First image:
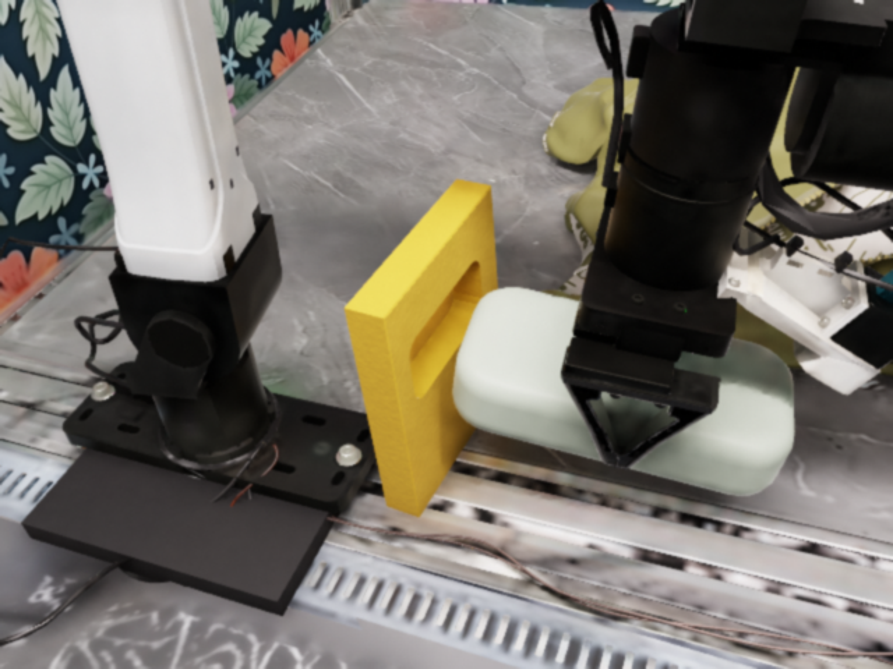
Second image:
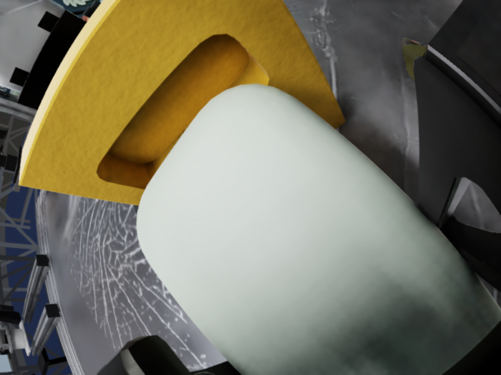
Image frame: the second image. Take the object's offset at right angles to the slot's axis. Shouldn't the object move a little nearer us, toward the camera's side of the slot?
Yes
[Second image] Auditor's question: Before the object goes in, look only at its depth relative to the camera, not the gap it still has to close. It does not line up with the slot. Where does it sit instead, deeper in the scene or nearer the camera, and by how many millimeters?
Deeper in the scene, 8 mm
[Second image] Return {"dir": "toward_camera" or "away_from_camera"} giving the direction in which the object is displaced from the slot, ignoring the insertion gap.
{"dir": "away_from_camera"}
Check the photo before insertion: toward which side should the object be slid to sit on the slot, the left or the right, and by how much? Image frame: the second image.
The left, 1 mm
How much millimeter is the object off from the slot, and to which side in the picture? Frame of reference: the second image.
1 mm to the right
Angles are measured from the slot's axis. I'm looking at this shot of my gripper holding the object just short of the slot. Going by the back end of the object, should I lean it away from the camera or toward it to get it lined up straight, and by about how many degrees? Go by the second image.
Toward the camera, 3°
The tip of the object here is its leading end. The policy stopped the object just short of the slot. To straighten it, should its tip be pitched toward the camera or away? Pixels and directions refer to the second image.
Its tip should be pitched away from the camera.
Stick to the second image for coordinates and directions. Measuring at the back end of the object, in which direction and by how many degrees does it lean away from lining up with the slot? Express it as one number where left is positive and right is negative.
-15°
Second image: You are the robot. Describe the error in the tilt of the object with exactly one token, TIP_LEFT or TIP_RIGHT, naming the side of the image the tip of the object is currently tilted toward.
TIP_LEFT
